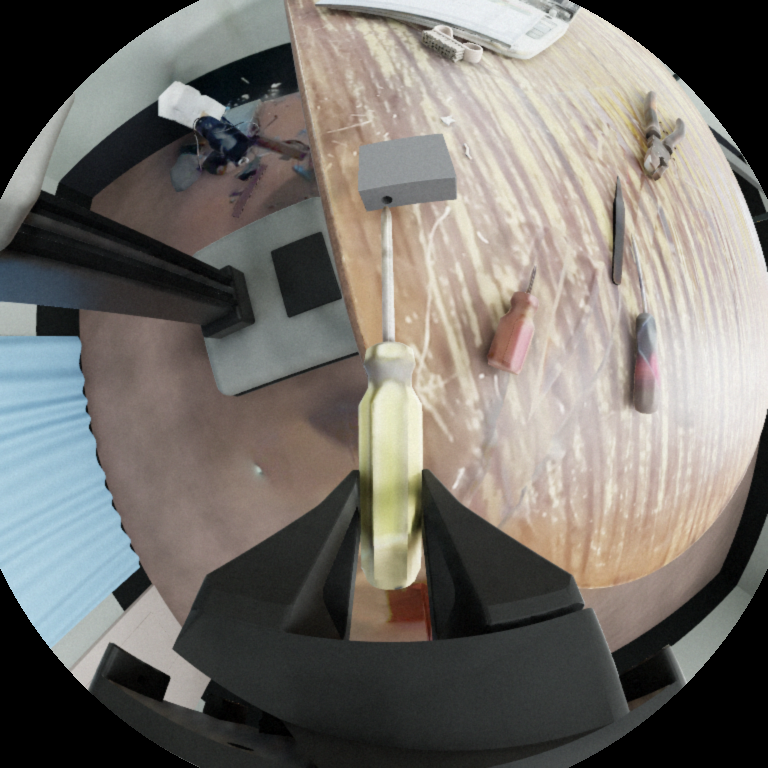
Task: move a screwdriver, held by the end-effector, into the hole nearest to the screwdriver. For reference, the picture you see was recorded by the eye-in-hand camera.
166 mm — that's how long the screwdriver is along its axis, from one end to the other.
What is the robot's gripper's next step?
Swing the screwdriver's tail end 4 deg toward the camera, pivoting on its leading end. Shift the screwdriver 0.6 mm right and 1.7 mm away from the camera. Then guide it straight in.
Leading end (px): (385, 206)
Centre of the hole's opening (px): (386, 200)
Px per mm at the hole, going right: 2.0
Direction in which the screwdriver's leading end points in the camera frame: [-0.01, -0.99, 0.12]
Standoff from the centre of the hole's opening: 6.6 mm
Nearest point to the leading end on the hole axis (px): (387, 208)
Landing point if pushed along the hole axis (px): (385, 197)
